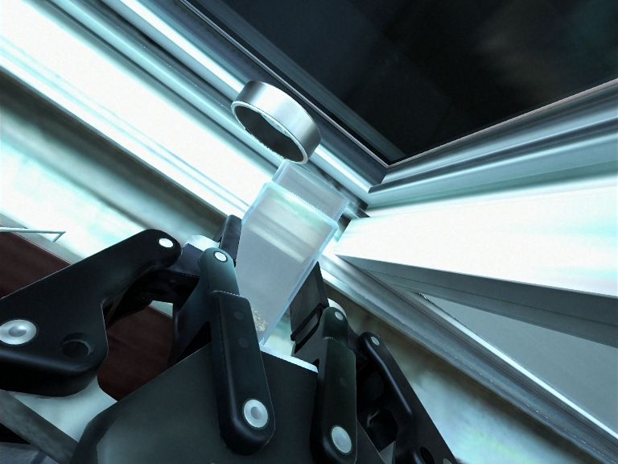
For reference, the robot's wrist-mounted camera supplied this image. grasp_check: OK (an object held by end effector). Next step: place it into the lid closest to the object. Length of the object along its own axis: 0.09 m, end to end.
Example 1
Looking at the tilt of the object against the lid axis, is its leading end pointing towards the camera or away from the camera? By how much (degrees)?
Towards, 8°
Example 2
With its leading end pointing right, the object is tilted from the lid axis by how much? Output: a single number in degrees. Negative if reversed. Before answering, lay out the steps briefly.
Leading end at x=316, y=181
50 mm back along its center line: x=263, y=266
If it were straight, that would be at x=259, y=266
The difference has a component of 5.1 px right
At about 2.03 px/mm, that's 5.1 / 2.03 = 2.5 mm
Its tail end leans asin(2.5 / 50) = 3° that way, so its leading end points left
=> -3
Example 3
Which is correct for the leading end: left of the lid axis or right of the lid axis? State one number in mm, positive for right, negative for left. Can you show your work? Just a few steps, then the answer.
Leading end at x=316, y=181, lid at x=269, y=135
Gap along the axis ≈ 5.3 mm
Pushed straight in, it lands at x=322, y=172
Its miss has a component of 64.8 px right
Scale that way ≈ 2.06 px/mm
Offset = 64.8 / 2.06 = 31.5 mm
=> 31.5
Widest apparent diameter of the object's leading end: 78 px
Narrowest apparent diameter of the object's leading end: 8 px
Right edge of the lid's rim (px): x=303, y=160
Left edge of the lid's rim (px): x=233, y=109
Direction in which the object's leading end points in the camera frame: [0.53, -0.85, -0.04]
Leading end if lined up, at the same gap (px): x=263, y=144
